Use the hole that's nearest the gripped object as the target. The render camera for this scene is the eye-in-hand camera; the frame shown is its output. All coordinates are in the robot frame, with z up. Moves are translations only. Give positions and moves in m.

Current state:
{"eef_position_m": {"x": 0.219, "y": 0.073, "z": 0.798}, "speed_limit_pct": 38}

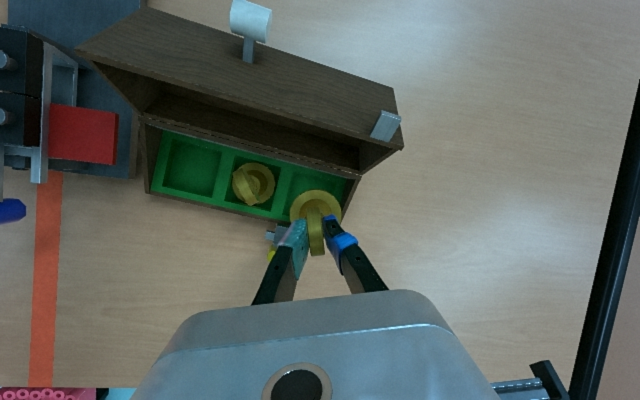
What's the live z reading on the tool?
0.798
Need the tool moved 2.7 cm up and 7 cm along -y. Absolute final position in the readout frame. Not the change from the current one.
{"x": 0.219, "y": 0.003, "z": 0.825}
